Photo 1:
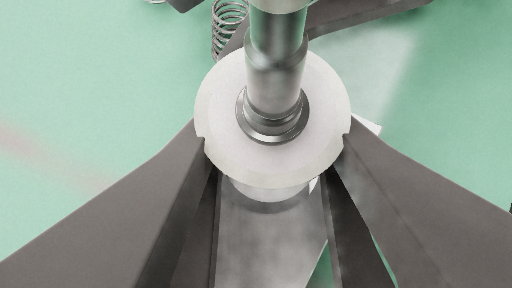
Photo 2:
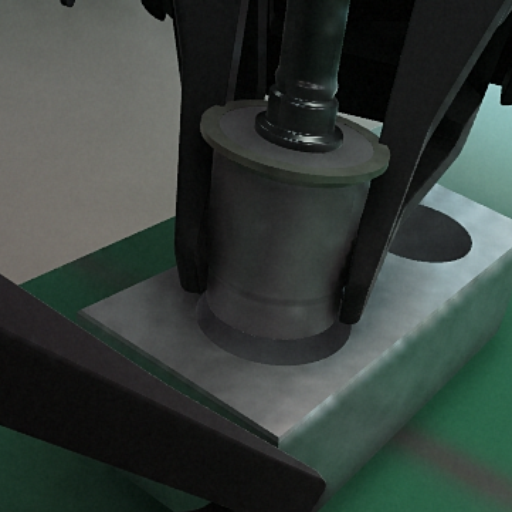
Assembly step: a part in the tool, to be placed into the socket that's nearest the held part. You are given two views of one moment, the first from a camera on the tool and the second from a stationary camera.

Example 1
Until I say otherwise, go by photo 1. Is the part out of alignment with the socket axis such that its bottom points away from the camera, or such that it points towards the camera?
Away
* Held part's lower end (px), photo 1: [269, 157]
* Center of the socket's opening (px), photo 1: [266, 160]
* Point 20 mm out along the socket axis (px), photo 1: [267, 134]
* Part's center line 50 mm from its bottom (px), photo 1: [274, 69]
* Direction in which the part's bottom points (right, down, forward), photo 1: [0.01, 0.30, 0.95]
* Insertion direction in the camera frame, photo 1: [0.01, 0.34, 0.94]
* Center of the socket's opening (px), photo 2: [275, 315]
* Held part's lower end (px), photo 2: [273, 301]
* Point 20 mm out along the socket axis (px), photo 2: [288, 223]
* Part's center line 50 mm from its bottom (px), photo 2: [315, 22]
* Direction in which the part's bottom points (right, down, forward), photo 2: [-0.23, 0.80, 0.55]
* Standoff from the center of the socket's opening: 3.1 mm
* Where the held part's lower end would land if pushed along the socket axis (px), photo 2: [271, 315]
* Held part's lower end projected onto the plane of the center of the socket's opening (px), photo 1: [269, 160]
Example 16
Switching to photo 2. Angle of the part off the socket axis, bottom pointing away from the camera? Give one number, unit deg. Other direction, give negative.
-2.4
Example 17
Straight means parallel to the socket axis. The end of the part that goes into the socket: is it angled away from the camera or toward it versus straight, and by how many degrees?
Toward the camera, 2.4°
